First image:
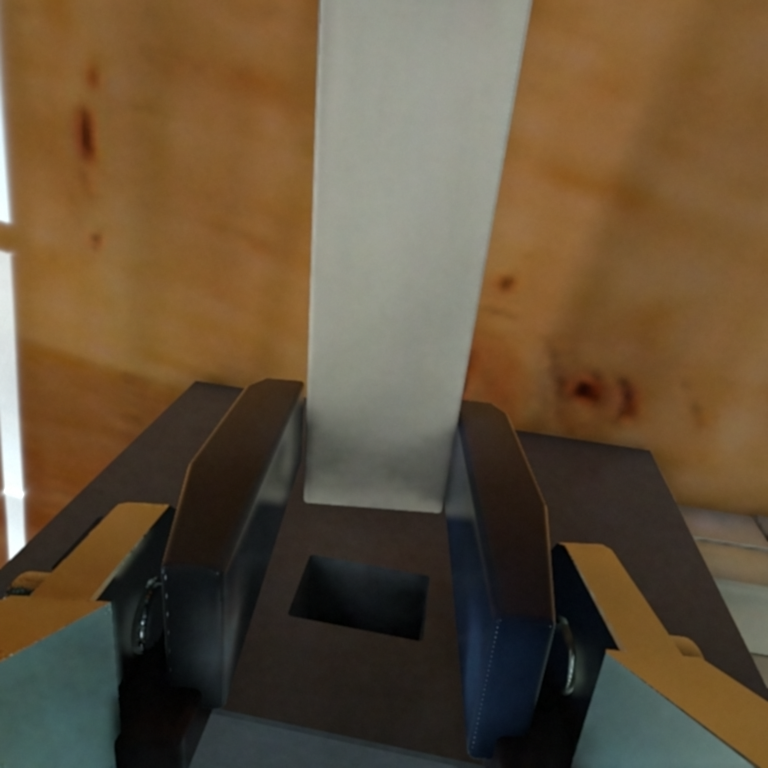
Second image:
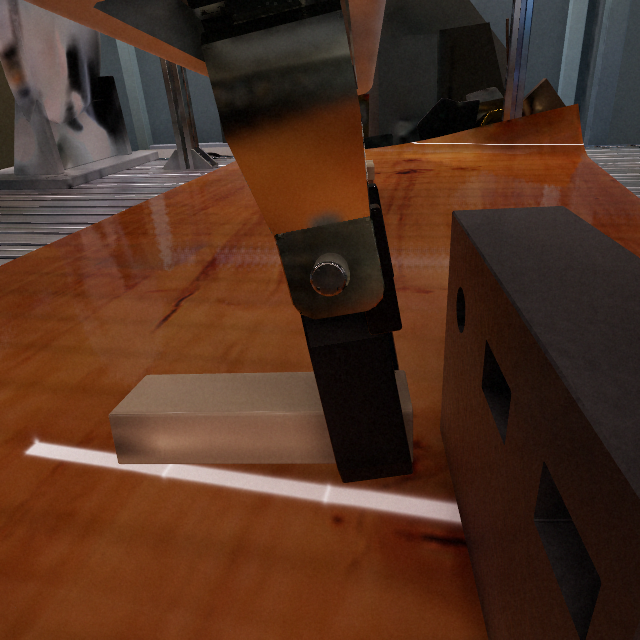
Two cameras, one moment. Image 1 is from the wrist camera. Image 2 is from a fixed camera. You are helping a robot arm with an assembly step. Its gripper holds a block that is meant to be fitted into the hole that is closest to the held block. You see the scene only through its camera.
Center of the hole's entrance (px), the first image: (362, 594)
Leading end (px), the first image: (373, 483)
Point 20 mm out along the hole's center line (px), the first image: (369, 513)
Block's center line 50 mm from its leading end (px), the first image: (402, 203)
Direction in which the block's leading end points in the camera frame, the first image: [-0.09, 0.88, 0.46]
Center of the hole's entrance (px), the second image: (494, 389)
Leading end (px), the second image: (408, 413)
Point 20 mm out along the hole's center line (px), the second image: (414, 390)
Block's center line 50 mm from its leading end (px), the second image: (221, 415)
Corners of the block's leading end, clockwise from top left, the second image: (405, 369), (413, 411), (413, 464), (405, 416)
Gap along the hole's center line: 21.4 mm
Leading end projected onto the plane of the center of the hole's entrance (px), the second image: (492, 412)
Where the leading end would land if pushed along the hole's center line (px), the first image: (365, 567)
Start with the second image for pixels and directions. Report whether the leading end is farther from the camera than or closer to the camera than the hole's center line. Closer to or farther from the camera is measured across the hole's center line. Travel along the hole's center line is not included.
Farther
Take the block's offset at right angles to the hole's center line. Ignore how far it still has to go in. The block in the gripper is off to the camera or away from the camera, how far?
Away from the camera, 3.5 mm.
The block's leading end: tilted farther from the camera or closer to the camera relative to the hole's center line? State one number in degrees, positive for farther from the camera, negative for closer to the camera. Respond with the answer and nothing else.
-0.4
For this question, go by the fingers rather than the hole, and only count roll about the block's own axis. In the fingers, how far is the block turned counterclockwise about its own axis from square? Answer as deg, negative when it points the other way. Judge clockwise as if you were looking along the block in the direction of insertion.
-0.1
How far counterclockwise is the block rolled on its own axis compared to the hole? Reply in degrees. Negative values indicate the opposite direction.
8.4
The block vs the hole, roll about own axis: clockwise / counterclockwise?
Counterclockwise
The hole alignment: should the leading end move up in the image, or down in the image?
Up
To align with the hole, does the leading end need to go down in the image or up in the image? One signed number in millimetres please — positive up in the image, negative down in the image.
5.9
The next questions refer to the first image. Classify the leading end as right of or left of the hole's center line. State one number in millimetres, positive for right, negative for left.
0.2
